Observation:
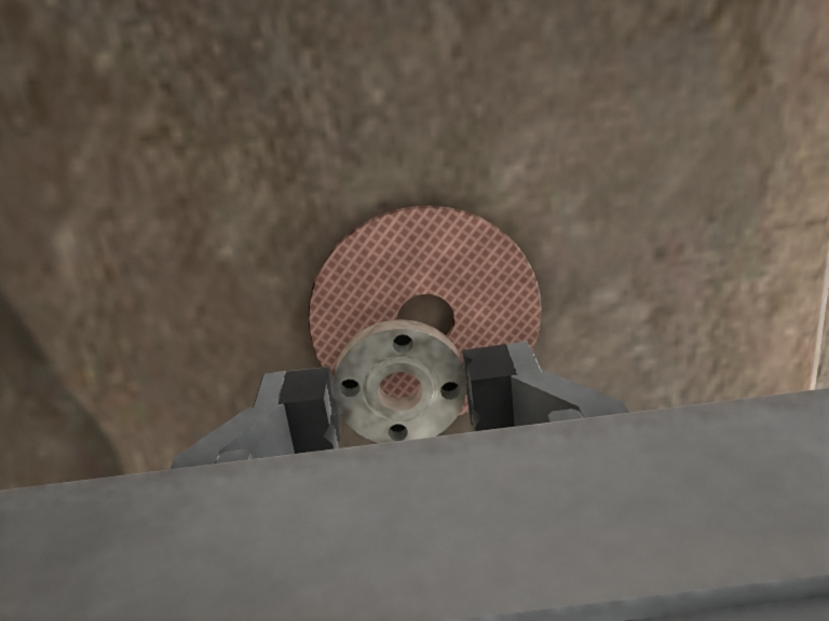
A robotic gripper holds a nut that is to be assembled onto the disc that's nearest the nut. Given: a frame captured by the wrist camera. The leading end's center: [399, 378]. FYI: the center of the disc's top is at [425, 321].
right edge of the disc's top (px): [542, 308]
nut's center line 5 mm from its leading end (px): [400, 389]
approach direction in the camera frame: [-0.05, -0.38, 0.92]
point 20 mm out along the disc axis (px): [430, 353]
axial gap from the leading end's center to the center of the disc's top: 32.9 mm
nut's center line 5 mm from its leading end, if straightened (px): [400, 389]
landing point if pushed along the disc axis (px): [396, 322]
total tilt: 0.5 degrees
